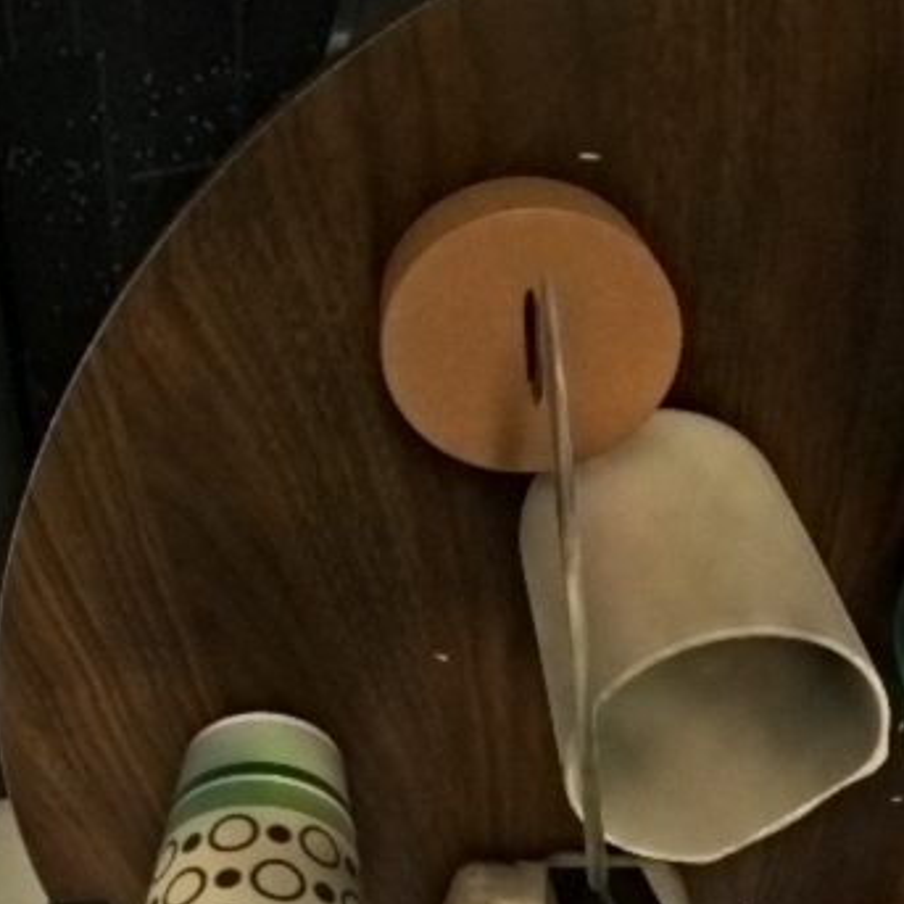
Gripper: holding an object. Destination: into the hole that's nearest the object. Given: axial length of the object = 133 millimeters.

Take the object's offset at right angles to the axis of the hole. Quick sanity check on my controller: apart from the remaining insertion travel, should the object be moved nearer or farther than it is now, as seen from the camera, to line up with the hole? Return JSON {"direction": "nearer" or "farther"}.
{"direction": "farther"}

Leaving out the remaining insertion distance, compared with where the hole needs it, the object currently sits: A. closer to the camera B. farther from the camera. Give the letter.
A

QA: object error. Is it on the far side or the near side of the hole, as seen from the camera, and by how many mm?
Near side, 22 mm

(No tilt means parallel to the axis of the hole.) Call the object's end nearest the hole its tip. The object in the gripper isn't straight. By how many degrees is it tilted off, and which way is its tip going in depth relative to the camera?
23°, tip toward the camera

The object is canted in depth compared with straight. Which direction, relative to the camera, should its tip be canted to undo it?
Away from the camera

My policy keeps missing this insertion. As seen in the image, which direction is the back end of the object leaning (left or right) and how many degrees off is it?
Left, 9 degrees
